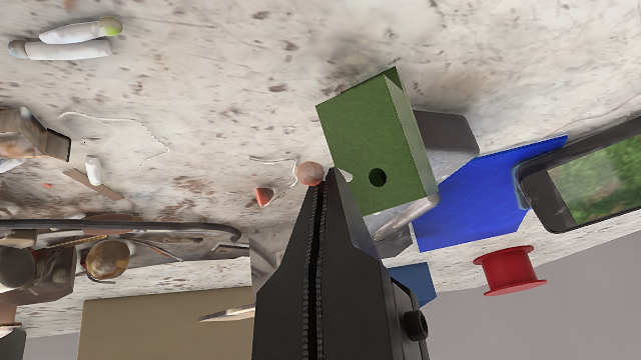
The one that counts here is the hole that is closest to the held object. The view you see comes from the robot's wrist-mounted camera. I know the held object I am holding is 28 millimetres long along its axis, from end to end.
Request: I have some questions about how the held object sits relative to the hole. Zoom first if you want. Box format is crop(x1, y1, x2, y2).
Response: crop(280, 140, 400, 260)
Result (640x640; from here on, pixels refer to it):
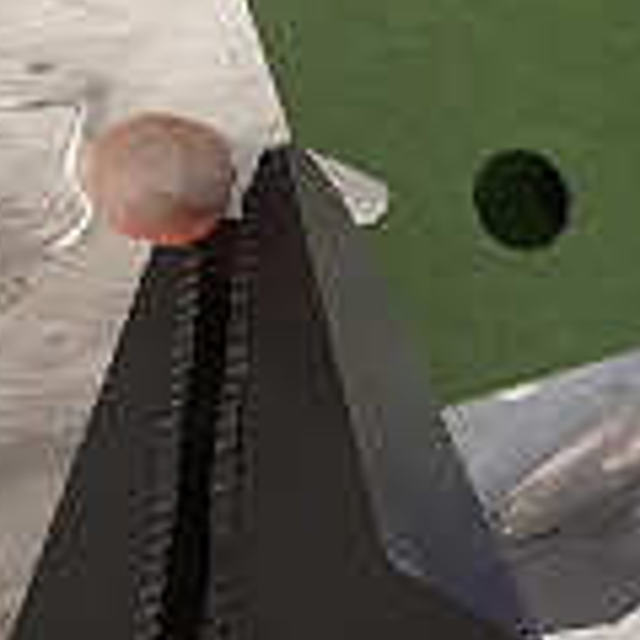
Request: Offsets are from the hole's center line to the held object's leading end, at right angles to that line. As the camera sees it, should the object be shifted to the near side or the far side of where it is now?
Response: the near side
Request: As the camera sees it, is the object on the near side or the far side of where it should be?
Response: the far side
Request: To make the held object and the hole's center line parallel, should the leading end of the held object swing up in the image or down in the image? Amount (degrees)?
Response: 6° up
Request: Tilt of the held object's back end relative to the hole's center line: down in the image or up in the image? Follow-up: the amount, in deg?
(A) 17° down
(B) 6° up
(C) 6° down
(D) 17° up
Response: B
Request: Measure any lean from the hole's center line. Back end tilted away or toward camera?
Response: away
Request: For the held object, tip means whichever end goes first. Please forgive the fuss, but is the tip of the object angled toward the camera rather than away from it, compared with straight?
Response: Yes
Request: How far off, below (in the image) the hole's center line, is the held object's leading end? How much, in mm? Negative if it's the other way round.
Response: -1
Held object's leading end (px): [367, 204]
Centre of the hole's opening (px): [520, 200]
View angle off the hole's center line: 15°
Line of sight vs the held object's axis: 23°
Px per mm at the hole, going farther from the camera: 15.2
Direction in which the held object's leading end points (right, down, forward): [0.45, 0.06, 0.89]
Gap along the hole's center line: 20 mm
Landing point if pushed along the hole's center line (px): [472, 195]
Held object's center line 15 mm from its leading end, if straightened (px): [265, 212]
